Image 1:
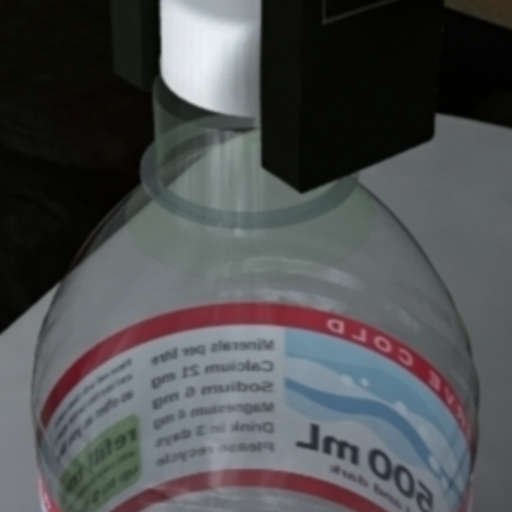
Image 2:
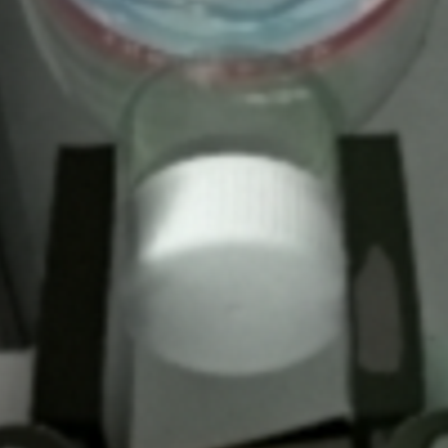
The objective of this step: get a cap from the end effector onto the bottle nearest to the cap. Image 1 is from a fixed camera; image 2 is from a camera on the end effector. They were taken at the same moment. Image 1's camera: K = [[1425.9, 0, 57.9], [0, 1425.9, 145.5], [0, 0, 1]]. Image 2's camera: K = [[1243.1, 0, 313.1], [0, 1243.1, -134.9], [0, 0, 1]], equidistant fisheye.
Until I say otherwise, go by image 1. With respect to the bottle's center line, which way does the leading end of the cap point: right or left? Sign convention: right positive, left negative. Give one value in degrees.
0
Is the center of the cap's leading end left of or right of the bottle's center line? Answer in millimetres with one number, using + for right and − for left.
2.7
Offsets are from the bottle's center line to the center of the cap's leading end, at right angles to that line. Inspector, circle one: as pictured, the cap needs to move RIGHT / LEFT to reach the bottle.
Left
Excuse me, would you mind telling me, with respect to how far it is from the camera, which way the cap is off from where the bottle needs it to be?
Too far from the camera
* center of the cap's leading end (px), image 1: x=269, y=64
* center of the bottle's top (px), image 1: x=248, y=161
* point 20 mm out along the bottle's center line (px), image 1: x=246, y=20
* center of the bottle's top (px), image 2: x=231, y=138
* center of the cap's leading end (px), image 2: x=233, y=236
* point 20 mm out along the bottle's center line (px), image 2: x=234, y=264
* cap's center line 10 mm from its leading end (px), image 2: x=234, y=304
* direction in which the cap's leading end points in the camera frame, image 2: [-0.05, -0.54, 0.84]
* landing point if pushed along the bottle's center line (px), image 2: x=232, y=157
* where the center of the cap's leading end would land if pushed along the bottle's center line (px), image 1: x=270, y=153
